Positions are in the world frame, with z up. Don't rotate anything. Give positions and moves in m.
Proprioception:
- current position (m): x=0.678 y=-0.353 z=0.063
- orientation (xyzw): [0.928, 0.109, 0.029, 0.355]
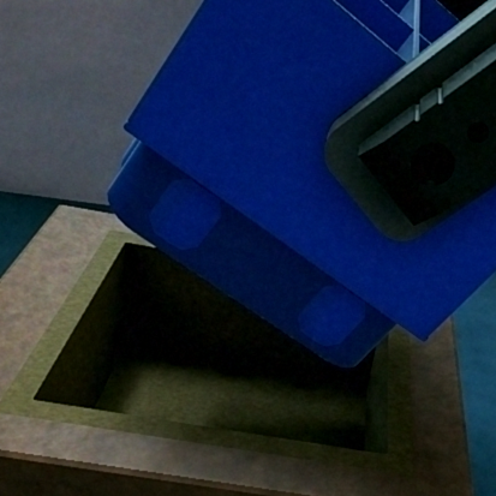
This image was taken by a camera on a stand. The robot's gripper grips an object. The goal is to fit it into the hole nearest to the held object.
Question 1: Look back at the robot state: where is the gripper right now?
x=0.678 y=-0.353 z=0.063

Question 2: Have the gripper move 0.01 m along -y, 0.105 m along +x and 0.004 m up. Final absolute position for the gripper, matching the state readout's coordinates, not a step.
x=0.783 y=-0.363 z=0.067

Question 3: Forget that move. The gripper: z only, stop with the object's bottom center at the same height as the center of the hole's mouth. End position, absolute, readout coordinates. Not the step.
x=0.678 y=-0.353 z=0.040
